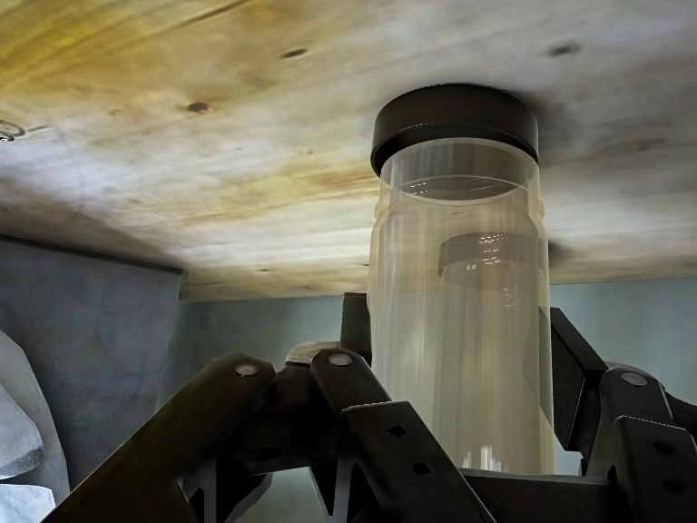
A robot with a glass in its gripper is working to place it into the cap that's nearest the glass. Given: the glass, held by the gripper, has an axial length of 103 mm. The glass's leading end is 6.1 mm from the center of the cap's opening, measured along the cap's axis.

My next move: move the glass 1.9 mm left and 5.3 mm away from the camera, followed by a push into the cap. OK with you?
Yes. It's already straight, so go ahead.

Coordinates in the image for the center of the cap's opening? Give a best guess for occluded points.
(451, 166)

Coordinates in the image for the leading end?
(457, 177)

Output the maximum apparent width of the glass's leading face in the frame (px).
158

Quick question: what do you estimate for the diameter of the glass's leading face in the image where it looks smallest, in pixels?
71

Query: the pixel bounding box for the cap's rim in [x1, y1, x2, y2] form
[374, 124, 533, 199]

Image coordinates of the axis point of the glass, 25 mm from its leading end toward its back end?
(456, 259)

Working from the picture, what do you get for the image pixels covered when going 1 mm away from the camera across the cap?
1.6

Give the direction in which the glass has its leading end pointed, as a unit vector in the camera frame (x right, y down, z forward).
[0.07, -0.95, 0.31]

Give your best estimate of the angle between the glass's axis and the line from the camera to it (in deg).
63

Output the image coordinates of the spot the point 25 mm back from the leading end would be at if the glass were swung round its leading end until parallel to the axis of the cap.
(453, 259)

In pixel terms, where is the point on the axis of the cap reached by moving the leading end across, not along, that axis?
(450, 185)

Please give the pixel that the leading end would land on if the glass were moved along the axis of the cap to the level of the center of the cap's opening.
(458, 158)
